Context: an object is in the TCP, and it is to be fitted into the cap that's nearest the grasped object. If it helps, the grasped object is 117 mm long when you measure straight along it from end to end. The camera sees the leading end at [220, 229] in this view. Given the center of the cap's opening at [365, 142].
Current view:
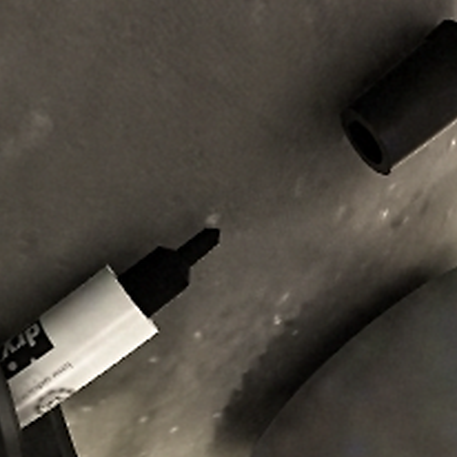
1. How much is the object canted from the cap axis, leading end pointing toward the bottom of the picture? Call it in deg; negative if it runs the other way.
-5
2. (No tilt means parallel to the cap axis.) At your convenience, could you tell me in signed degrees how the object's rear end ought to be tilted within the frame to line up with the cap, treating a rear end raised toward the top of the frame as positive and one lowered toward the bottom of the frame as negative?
+5°
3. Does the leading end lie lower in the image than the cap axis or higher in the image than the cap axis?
higher
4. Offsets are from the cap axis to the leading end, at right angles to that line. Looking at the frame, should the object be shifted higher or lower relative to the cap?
Lower
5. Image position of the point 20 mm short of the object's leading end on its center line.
[136, 295]
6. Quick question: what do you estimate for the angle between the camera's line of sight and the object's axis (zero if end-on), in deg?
83
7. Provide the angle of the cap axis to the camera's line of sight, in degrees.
69
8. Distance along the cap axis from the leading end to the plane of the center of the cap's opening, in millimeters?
34.2 mm
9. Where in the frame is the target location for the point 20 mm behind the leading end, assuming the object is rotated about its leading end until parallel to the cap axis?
[132, 288]
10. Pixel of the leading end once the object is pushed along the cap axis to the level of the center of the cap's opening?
[359, 127]
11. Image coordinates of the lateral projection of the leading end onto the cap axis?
[228, 242]
